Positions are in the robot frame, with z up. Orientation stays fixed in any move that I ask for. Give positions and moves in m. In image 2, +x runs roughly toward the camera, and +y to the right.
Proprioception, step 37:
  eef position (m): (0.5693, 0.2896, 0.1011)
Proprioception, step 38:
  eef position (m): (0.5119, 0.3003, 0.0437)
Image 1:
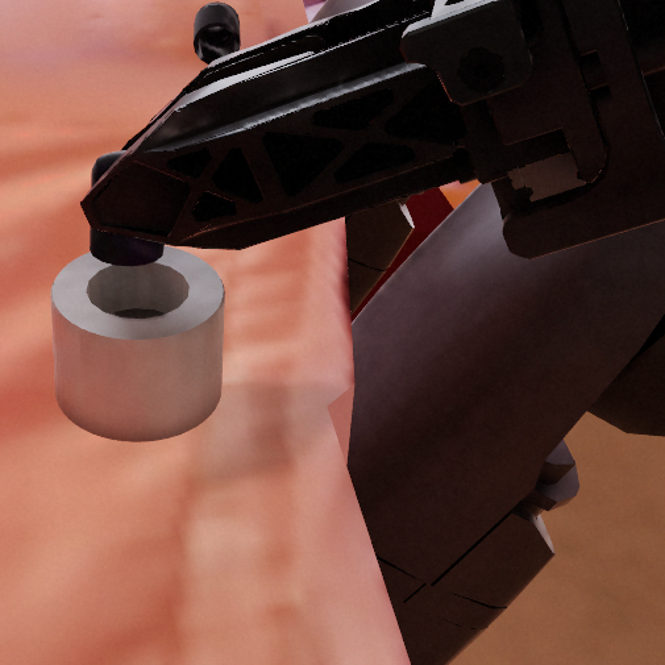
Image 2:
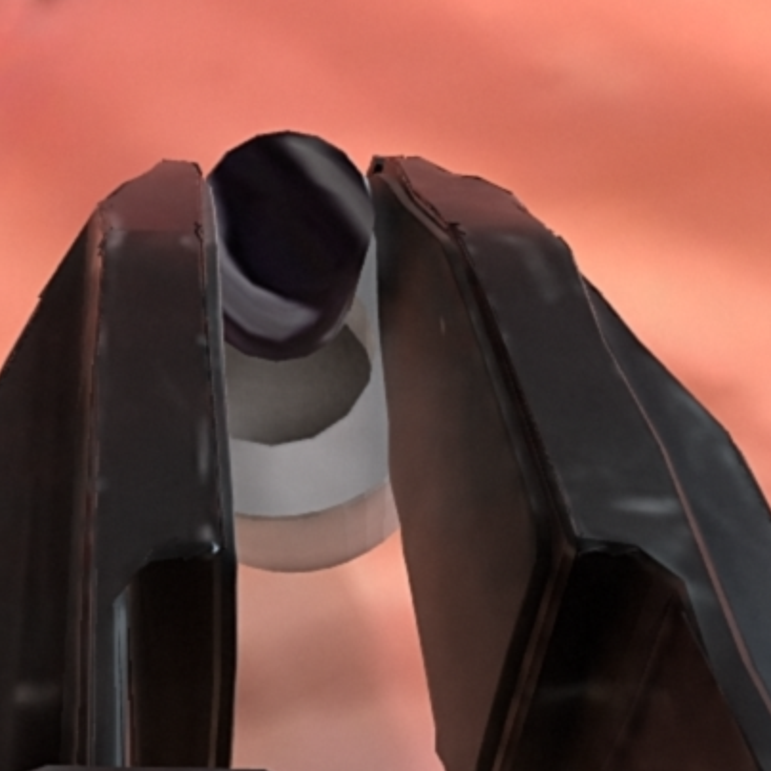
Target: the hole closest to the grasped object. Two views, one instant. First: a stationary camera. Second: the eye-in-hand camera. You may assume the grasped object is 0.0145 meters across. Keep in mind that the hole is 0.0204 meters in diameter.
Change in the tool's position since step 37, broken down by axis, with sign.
(-0.0574, 0.0107, -0.0574)

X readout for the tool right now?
0.5119

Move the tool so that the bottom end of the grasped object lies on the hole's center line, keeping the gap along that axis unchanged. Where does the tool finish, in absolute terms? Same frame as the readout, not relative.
(0.5142, 0.2988, 0.0437)
